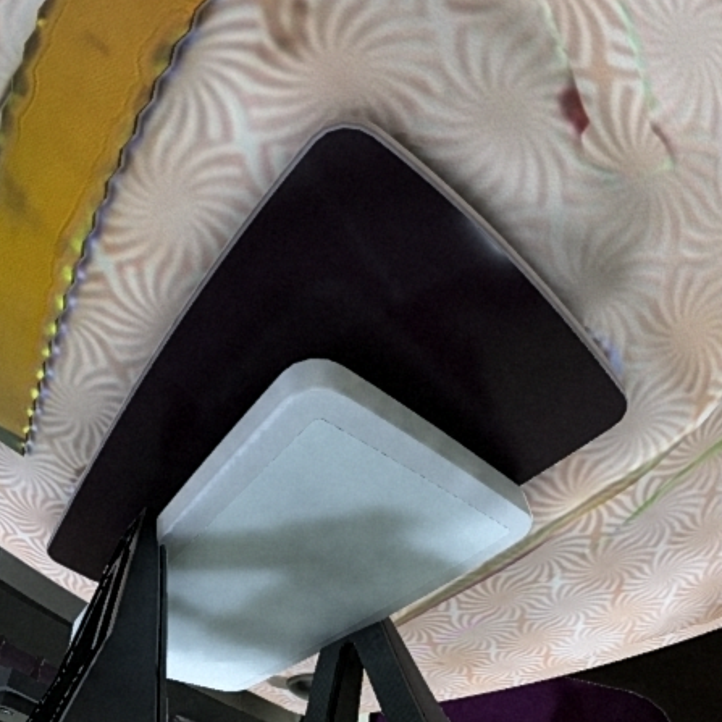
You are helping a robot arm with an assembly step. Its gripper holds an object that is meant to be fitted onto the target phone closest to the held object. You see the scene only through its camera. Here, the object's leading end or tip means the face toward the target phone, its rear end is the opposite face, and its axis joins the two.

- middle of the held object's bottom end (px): (256, 577)
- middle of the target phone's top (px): (262, 502)
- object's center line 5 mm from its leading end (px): (256, 597)
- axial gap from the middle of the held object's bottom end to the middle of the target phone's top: 10.1 mm
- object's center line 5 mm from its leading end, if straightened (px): (252, 596)
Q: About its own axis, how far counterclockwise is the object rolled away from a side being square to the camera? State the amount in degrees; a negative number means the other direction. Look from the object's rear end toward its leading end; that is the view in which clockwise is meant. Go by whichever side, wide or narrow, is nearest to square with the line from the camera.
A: -32.9
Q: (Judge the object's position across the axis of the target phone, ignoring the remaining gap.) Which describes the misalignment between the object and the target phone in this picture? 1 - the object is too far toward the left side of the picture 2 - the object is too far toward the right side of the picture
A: 2
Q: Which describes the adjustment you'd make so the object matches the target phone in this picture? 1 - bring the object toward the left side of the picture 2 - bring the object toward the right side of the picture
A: 1
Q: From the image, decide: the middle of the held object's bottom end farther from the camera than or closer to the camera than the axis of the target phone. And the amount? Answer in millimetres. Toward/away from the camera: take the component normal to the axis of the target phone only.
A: 14.4 mm farther
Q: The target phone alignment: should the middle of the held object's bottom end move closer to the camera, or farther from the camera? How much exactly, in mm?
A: 14.4 mm closer
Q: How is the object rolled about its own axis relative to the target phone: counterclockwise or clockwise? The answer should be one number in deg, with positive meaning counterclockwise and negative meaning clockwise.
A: -0.5
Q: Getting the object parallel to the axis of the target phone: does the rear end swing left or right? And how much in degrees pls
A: 8.6° left
